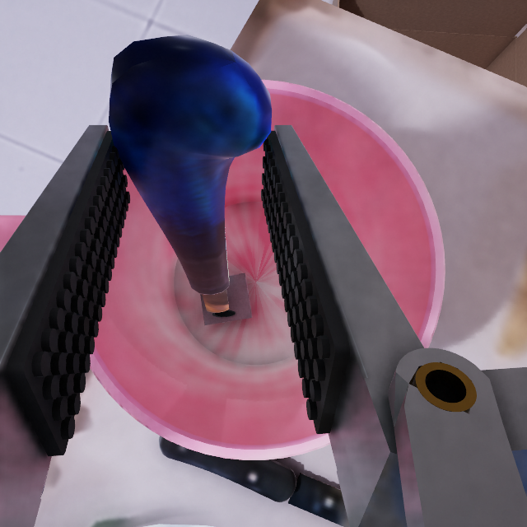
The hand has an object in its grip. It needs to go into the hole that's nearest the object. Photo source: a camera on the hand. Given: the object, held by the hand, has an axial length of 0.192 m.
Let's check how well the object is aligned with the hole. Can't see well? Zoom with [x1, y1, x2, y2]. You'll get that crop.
[190, 280, 290, 380]
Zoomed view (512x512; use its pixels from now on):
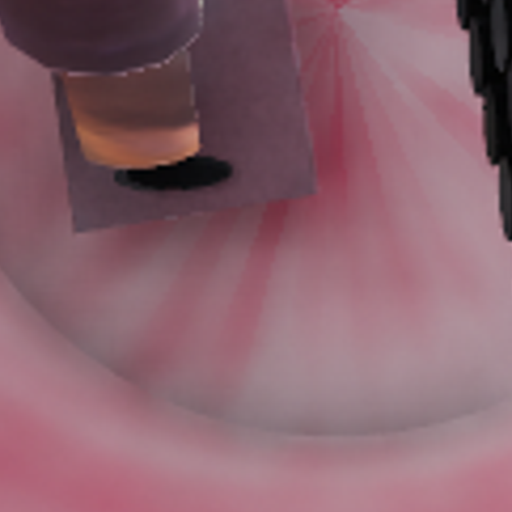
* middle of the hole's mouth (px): (173, 173)
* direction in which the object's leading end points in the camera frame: [-0.04, 0.36, 0.93]

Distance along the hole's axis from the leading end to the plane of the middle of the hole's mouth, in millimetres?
Unclear when looking along the axis: probably 0 to 26 mm. A side view would settle it.
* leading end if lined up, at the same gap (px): (166, 174)
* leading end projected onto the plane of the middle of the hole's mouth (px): (151, 160)

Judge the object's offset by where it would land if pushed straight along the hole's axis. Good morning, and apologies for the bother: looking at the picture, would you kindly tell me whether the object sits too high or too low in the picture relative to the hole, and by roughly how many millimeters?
Too high, by 1.6 mm

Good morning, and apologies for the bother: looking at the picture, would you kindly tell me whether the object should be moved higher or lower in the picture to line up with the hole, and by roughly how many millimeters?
Lower, by 1.6 mm

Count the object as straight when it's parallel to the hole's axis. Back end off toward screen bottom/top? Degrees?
Toward screen top, 15°

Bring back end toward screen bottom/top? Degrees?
Toward screen bottom, 15°

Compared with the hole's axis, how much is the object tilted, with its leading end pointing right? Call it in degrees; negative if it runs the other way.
-1
